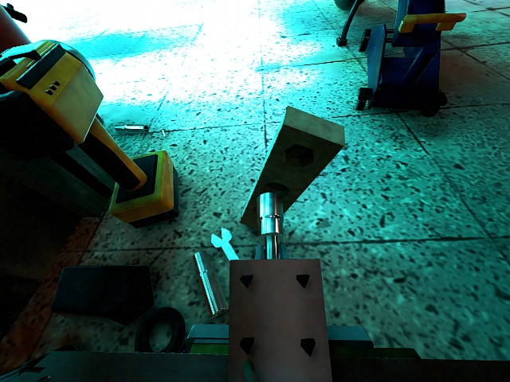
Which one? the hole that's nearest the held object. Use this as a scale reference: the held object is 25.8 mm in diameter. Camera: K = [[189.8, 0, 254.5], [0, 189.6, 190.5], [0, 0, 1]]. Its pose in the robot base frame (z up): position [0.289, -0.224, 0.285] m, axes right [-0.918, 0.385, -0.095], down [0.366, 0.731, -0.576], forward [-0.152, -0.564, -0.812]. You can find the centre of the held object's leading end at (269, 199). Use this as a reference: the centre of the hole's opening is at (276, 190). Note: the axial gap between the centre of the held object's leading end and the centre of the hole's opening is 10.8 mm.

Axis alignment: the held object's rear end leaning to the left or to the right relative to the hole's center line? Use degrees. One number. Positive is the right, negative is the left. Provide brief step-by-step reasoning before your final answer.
Leading end at (269, 199)
50 mm back along its center line: (271, 246)
If it were straight, that would be at (258, 245)
The difference has a component of 13.1 px to the right
At about 1.12 px/mm, that's 13.1 / 1.12 = 11.7 mm
Its rear end leans asin(11.7 / 50) = 14° that way, so its leading end points to the left
So: 14
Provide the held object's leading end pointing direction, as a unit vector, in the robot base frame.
[-0.39, -0.92, 0.00]
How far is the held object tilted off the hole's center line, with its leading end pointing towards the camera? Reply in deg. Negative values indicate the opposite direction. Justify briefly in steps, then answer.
If it were straight, the held object would be seen about 58° from end-on
It's seen about 57° from end-on
Its rear end leans 58 - 57 = 1° nearer to the camera, so its leading end points further from the camera
So: -1
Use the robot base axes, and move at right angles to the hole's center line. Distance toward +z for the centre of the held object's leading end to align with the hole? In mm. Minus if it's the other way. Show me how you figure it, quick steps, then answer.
Move to the right ≈ 5.2 mm, along [-0.80, 0.59, -0.14]
Move further from the camera ≈ -2.3 mm, along [0.11, -0.08, -0.99]
z: 5.2 × -0.14 + -2.3 × -0.99 = 1.5 mm
So: 1.5
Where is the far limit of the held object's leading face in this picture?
(268, 205)
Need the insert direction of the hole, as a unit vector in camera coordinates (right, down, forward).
[0.23, -0.81, 0.54]
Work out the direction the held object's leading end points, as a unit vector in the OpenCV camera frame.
[0.00, -0.82, 0.58]
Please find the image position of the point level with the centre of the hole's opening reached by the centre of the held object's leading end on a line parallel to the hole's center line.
(271, 190)
